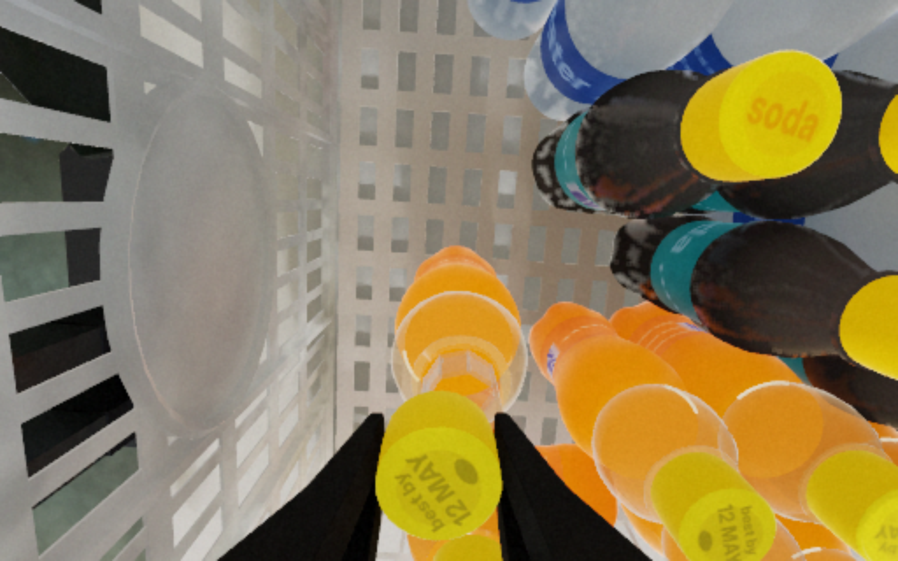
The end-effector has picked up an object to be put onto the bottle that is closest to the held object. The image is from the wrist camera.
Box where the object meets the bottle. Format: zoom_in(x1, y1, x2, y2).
zoom_in(300, 280, 550, 530)
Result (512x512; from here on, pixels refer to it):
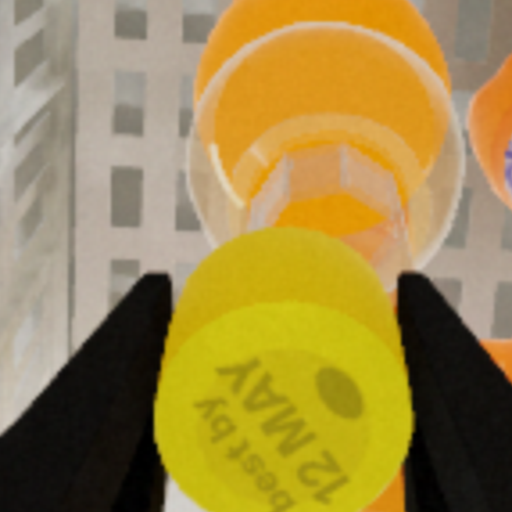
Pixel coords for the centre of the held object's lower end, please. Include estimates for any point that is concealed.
(283, 329)
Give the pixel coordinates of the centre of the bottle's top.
(330, 262)
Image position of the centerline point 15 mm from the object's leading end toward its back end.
(283, 405)
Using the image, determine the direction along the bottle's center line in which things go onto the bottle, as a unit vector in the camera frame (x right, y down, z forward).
[0.00, -0.19, 0.98]
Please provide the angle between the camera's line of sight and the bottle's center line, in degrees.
27°
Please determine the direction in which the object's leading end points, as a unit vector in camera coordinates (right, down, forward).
[-0.02, -0.18, 0.98]
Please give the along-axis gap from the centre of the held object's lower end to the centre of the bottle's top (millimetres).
8.1 mm
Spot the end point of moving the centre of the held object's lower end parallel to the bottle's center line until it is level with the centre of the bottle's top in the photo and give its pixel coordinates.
(285, 296)
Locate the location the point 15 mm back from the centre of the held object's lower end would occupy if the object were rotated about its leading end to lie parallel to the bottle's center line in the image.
(280, 406)
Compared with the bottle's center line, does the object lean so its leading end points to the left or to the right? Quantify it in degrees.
Left, 2°
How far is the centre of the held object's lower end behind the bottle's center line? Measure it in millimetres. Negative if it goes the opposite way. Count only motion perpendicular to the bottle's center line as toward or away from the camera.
4.9
